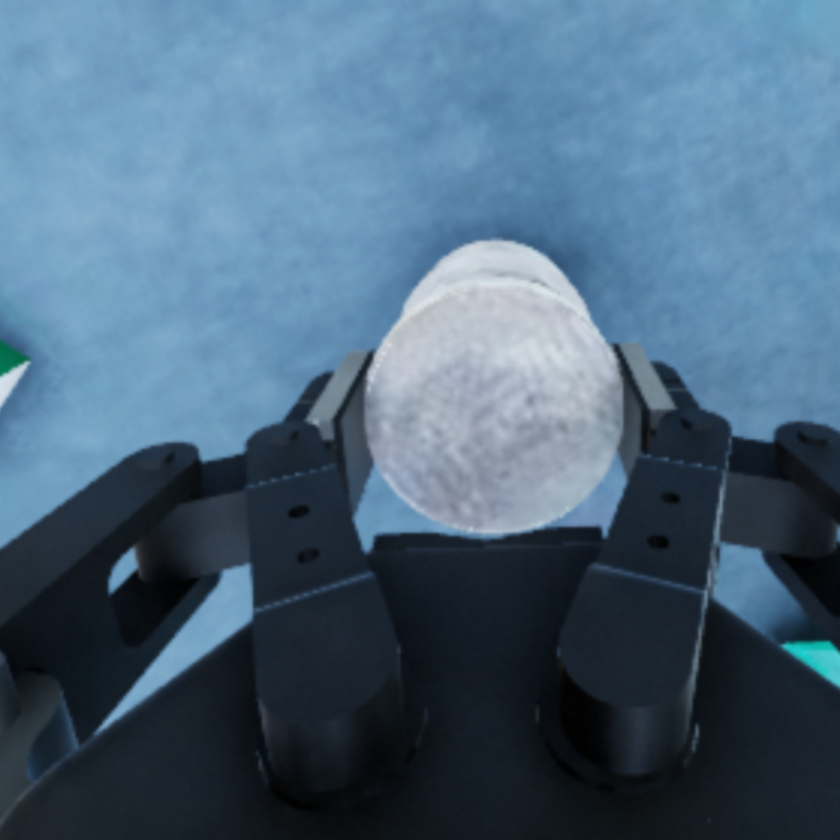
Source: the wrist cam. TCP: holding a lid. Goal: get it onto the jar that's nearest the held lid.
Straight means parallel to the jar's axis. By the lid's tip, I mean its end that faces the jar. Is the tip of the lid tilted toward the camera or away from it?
away

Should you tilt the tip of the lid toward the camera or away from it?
toward

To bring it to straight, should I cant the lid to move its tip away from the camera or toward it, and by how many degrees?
Tip toward the camera, 8°
